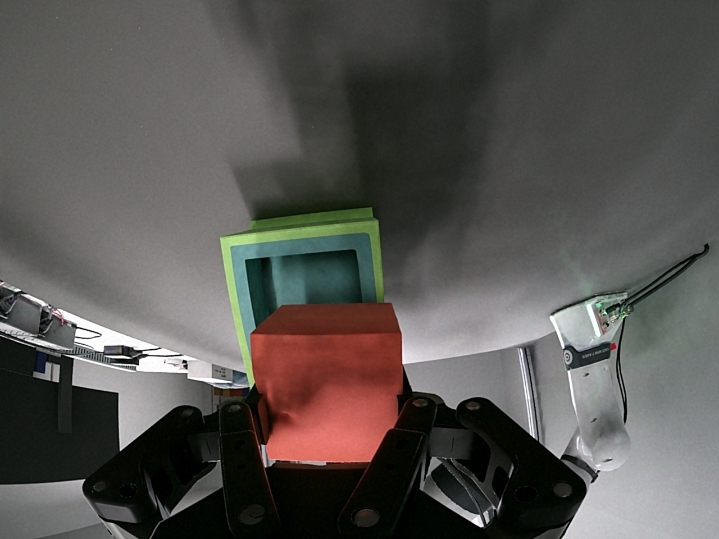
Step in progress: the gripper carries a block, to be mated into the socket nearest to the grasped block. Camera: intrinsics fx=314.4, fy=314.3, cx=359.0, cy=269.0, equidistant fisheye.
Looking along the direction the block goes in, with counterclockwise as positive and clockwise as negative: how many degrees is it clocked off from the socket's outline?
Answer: -3.4°
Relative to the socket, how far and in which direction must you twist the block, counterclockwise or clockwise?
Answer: Twist it 3.4° counterclockwise.
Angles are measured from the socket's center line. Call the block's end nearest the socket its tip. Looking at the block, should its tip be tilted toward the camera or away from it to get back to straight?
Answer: toward
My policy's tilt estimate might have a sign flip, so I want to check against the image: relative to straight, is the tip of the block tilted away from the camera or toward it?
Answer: The tip is tilted away from the camera.
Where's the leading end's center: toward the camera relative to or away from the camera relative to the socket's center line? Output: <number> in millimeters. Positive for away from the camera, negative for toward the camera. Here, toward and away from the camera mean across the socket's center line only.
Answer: +20.4
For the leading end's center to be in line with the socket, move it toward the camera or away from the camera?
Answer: Toward
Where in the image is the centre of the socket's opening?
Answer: (306, 312)
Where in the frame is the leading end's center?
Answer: (339, 358)
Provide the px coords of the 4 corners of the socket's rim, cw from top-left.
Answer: (243, 259), (357, 248), (367, 360), (263, 366)
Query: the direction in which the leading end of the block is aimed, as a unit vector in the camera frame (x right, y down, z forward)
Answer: [-0.01, -0.12, 0.99]
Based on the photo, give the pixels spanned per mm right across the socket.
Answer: 1.8
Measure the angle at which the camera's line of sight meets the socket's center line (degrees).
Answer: 21.5°
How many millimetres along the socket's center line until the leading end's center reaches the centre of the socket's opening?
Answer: 5.5 mm
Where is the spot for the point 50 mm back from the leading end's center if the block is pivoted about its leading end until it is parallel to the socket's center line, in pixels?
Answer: (333, 412)
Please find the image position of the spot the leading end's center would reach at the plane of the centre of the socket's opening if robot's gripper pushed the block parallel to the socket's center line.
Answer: (339, 354)
